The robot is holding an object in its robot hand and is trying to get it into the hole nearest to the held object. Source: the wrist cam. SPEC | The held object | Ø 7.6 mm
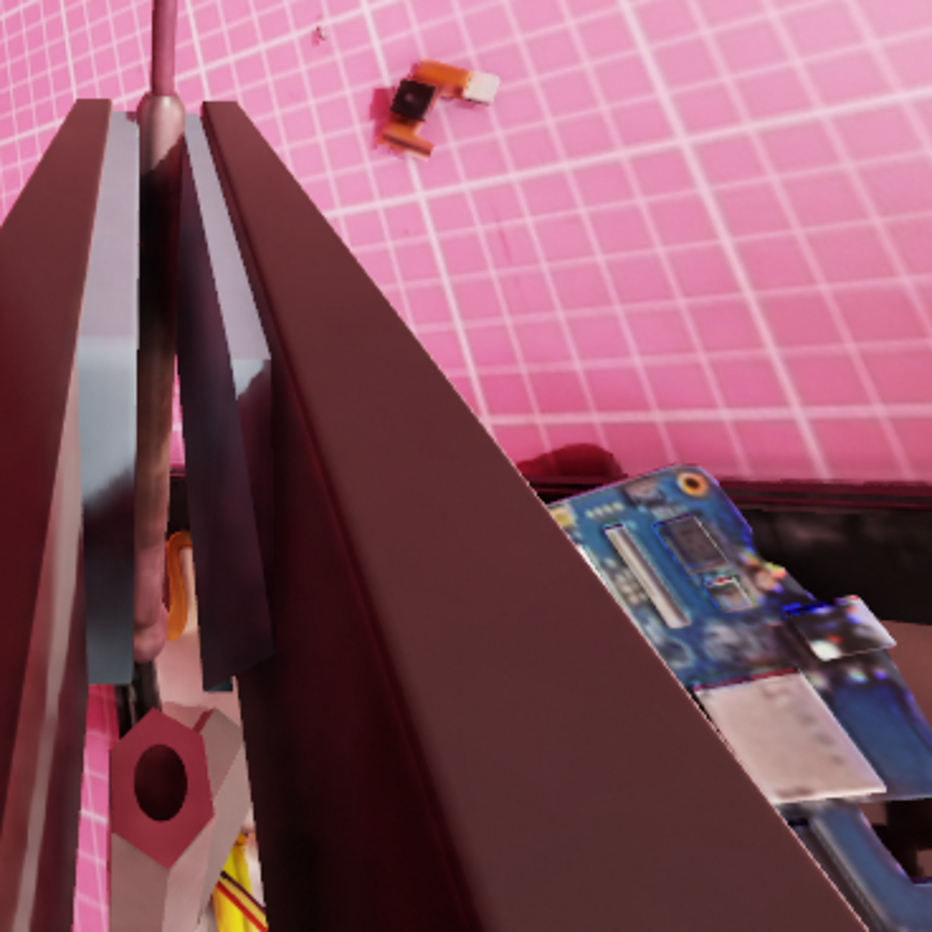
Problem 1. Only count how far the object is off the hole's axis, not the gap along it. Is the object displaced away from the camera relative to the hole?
Yes
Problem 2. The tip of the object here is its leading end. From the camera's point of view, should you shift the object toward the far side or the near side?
The near side
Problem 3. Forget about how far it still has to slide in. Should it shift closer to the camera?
Yes
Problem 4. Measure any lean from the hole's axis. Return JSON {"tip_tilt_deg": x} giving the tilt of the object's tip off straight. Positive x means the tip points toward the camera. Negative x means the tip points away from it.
{"tip_tilt_deg": 4}
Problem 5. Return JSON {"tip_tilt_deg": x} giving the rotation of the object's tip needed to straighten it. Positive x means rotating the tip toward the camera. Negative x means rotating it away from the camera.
{"tip_tilt_deg": -4}
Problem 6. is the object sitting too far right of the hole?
no
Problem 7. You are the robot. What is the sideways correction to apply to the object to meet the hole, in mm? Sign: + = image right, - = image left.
+4.5 mm
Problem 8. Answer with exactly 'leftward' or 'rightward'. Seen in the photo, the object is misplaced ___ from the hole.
leftward
